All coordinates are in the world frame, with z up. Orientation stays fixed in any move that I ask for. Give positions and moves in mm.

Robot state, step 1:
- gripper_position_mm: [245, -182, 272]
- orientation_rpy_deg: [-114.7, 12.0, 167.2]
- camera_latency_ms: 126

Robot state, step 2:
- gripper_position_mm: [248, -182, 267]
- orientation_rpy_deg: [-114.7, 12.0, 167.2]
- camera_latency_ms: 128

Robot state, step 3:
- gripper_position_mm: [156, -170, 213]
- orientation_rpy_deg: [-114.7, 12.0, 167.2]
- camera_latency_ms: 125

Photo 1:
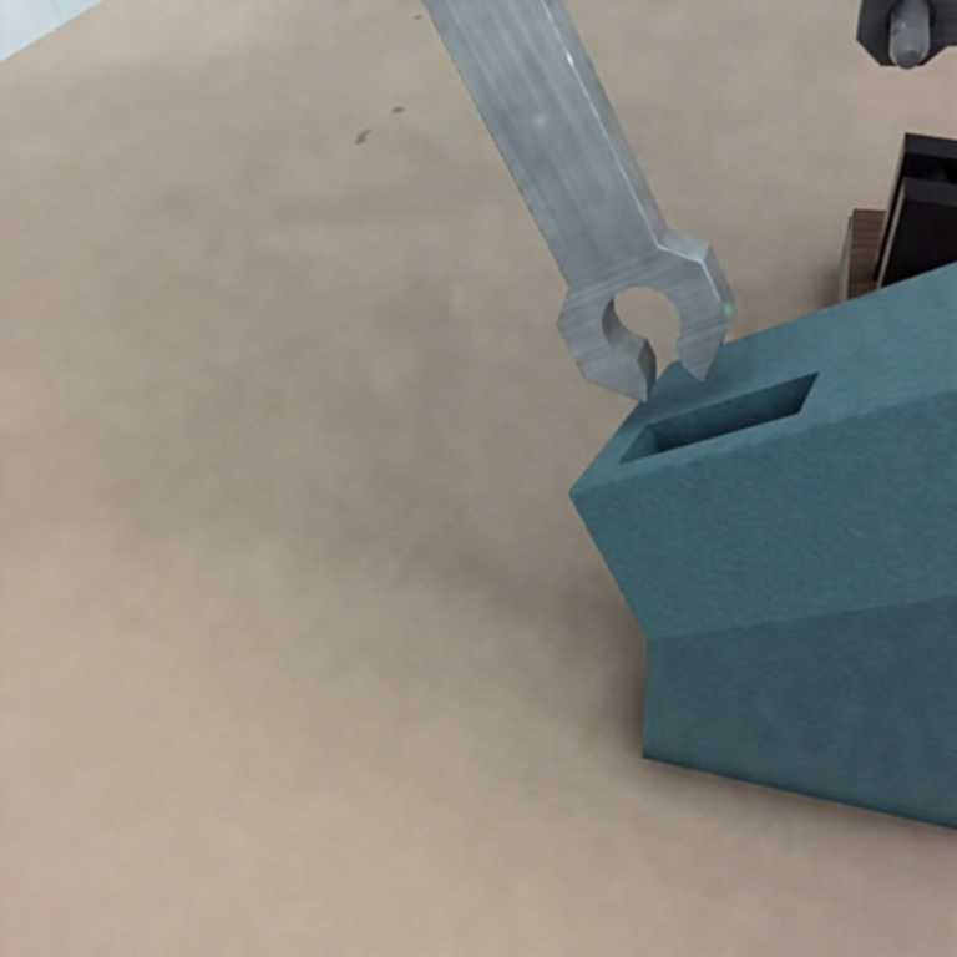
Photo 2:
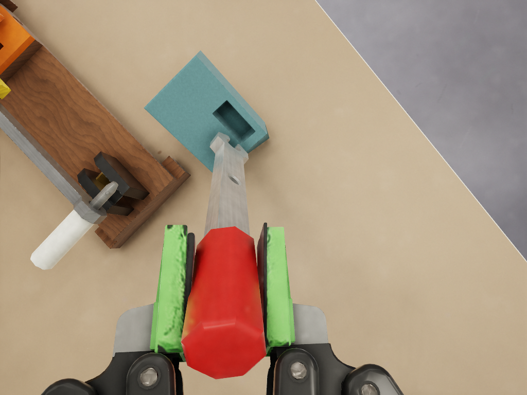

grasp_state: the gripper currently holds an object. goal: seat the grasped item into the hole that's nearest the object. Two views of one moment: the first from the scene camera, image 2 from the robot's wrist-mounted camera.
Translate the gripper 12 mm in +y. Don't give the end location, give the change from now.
[0, 12, 0]
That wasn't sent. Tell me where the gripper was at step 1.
[245, -182, 272]
